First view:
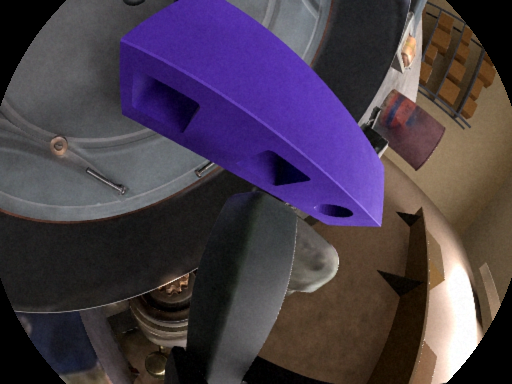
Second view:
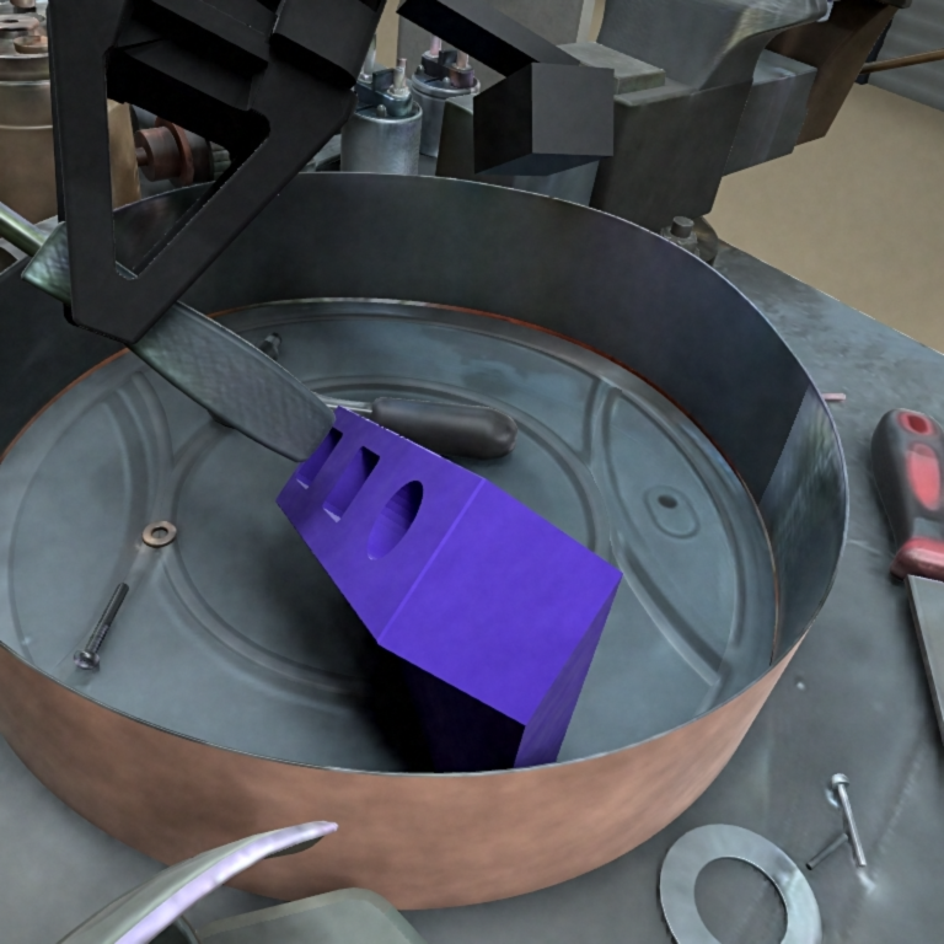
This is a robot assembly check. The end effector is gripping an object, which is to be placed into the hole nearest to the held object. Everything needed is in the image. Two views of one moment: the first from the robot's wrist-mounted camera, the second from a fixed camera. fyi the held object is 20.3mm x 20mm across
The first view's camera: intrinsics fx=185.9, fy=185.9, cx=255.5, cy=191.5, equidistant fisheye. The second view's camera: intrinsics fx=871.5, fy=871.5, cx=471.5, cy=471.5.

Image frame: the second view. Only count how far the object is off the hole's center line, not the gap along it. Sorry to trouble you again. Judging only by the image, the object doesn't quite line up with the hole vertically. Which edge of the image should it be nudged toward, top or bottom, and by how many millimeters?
Bottom, 5.7 mm

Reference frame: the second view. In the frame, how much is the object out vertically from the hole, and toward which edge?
5.7 mm, toward the top edge

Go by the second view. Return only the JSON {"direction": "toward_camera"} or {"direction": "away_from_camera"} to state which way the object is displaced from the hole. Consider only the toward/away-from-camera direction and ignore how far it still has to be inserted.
{"direction": "away_from_camera"}

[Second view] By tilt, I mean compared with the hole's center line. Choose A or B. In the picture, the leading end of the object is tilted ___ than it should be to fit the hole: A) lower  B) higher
A
